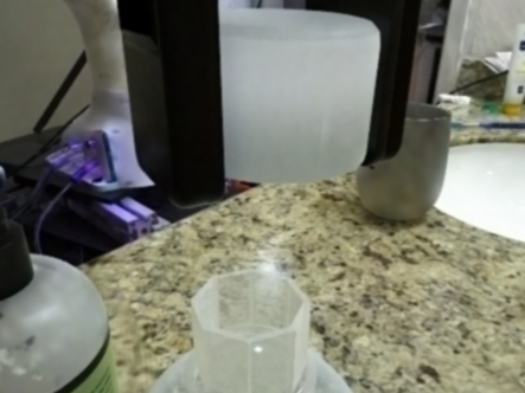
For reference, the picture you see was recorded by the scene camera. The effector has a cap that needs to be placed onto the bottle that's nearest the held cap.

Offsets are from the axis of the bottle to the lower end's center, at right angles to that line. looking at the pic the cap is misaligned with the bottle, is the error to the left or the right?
to the right
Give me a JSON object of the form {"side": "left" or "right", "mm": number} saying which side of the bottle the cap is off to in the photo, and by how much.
{"side": "right", "mm": 3.5}
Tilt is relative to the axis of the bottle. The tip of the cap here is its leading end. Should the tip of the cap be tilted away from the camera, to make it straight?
No
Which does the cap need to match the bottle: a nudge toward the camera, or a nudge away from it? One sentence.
It needs a nudge away from the camera.
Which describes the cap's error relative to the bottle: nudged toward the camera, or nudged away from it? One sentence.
It's nudged toward the camera.
